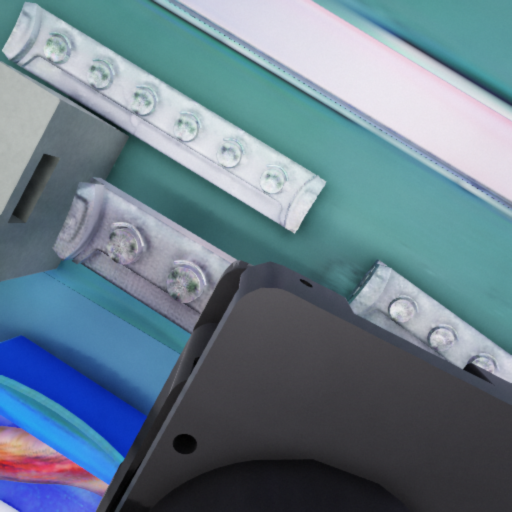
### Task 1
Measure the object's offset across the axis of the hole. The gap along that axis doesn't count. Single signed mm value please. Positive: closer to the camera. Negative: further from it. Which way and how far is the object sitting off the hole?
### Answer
19

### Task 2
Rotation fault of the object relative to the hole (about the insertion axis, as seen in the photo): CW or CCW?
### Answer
CCW

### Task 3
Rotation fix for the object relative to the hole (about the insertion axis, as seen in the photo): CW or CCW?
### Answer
CW

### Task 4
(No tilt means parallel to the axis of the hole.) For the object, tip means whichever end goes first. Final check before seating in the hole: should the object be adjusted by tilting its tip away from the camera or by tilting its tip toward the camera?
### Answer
It should be adjusted by tilting its tip 7° toward the camera.

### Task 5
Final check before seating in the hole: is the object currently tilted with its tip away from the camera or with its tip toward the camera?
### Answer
It is tilted with its tip 7° away from the camera.
